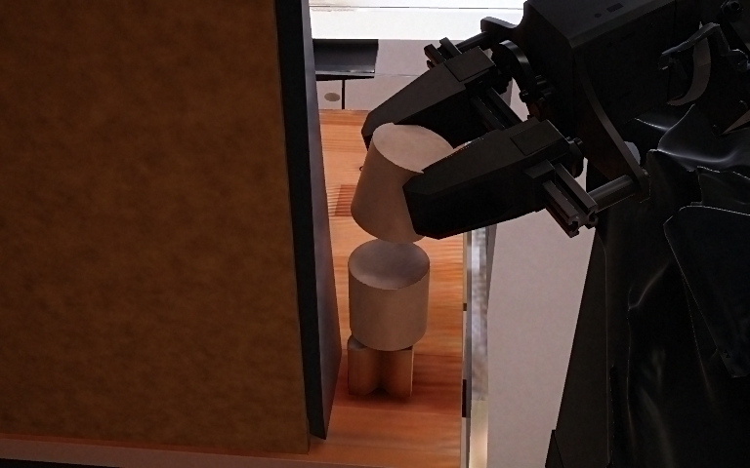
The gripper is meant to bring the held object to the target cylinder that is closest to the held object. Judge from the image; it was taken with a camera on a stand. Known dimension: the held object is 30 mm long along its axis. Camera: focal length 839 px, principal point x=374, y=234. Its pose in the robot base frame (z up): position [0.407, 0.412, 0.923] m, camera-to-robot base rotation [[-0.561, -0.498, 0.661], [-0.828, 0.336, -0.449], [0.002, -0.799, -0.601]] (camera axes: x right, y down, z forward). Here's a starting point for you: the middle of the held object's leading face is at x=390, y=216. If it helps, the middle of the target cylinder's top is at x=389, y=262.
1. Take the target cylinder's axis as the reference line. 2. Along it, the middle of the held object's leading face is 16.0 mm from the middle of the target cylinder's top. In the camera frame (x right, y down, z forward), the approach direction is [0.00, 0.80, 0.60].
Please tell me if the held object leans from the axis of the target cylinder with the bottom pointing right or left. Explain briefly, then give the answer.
Bottom at x=390, y=216
20 mm back along its center line: x=406, y=170
If it were straight, that would be at x=390, y=168
The difference has a component of 15.5 px right
At about 2.99 px/mm, that's 15.5 / 2.99 = 5.2 mm
Its rear end leans asin(5.2 / 20) = 15° that way, so its bottom points left
Answer: left
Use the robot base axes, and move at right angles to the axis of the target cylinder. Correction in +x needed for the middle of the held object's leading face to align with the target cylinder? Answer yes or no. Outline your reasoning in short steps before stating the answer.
Move right ≈ -0.1 mm, along [-0.58, -0.81, 0.00]
Move away from the camera ≈ -5.6 mm, along [0.81, -0.58, 0.00]
x: -0.1 × -0.58 + -5.6 × 0.81 = -4.5 mm
Answer: no
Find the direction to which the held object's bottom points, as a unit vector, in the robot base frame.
[0.17, 0.20, -0.97]
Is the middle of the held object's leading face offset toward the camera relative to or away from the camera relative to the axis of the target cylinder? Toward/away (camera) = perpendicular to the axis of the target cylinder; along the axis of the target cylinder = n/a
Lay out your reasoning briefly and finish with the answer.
Bottom at x=390, y=216, target cylinder at x=389, y=262
Gap along the axis ≈ 16.0 mm
Pushed straight on, it lands at x=389, y=252
Its miss has a component of 9.8 px away from the camera
Scale that way ≈ 1.74 px/mm
Offset = 9.8 / 1.74 = 5.6 mm
Answer: away
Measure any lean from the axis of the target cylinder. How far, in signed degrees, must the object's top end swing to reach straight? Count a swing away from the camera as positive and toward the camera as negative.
+2°
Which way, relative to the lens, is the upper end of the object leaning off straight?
Toward the lens
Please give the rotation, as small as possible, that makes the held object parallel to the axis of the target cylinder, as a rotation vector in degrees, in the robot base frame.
[-11, 10, 0]
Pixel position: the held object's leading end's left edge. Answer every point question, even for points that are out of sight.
x=350, y=207
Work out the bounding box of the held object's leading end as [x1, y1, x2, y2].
[350, 191, 428, 243]
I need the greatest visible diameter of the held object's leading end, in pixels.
82
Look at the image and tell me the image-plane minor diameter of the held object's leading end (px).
48
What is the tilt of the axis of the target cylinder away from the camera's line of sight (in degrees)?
51
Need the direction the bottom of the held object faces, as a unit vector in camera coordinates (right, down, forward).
[-0.26, 0.75, 0.61]
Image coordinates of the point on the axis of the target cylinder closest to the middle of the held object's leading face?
x=389, y=226
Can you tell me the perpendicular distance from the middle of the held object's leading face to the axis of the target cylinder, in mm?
5.6
